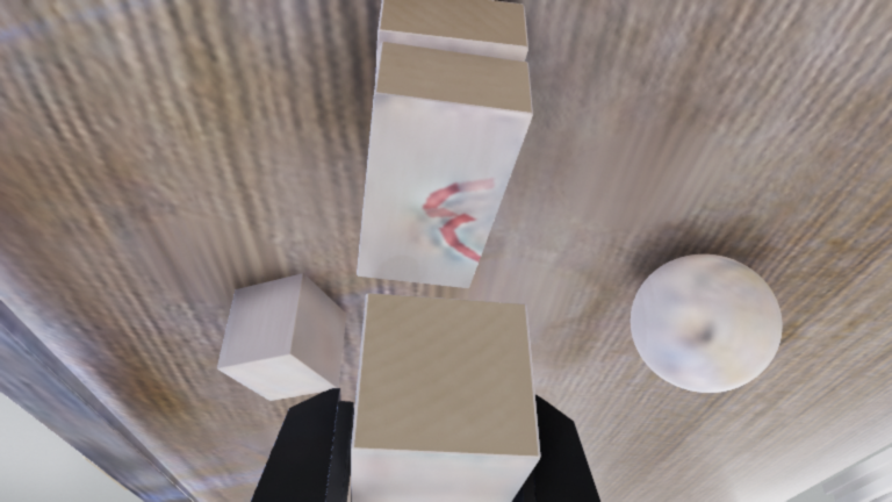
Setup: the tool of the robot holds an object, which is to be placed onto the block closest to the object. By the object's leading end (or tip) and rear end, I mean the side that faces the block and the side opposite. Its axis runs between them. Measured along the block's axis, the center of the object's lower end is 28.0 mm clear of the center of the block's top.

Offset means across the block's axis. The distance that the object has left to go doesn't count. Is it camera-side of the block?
No.

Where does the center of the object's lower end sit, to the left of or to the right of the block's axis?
Right

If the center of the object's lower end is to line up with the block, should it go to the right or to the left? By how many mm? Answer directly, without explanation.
Left, 1.9 mm

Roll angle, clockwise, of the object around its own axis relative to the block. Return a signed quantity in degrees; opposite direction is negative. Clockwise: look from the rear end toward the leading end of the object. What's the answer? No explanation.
-2

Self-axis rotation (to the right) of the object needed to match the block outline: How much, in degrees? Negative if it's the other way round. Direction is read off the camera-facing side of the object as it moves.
2

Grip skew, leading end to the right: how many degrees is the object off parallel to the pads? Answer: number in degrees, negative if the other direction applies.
-1

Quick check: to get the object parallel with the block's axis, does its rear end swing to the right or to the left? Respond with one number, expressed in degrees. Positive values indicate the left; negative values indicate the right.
1

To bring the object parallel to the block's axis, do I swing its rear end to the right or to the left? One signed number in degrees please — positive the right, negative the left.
-1

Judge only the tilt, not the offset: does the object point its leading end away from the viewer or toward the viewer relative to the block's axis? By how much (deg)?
Away, 2°

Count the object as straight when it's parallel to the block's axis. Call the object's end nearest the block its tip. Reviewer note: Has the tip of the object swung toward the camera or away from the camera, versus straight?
The tip has swung 2° away from the camera.
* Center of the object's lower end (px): (430, 373)
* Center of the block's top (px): (428, 210)
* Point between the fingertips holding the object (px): (430, 410)
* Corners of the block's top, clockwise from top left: (367, 95), (529, 116), (470, 288), (355, 277)
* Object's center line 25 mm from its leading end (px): (428, 490)
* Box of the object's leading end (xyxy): [361, 291, 527, 430]
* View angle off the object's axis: 63°
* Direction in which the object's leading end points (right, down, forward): [0.00, -0.79, 0.61]
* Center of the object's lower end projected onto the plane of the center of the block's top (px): (434, 268)
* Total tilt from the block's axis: 2°
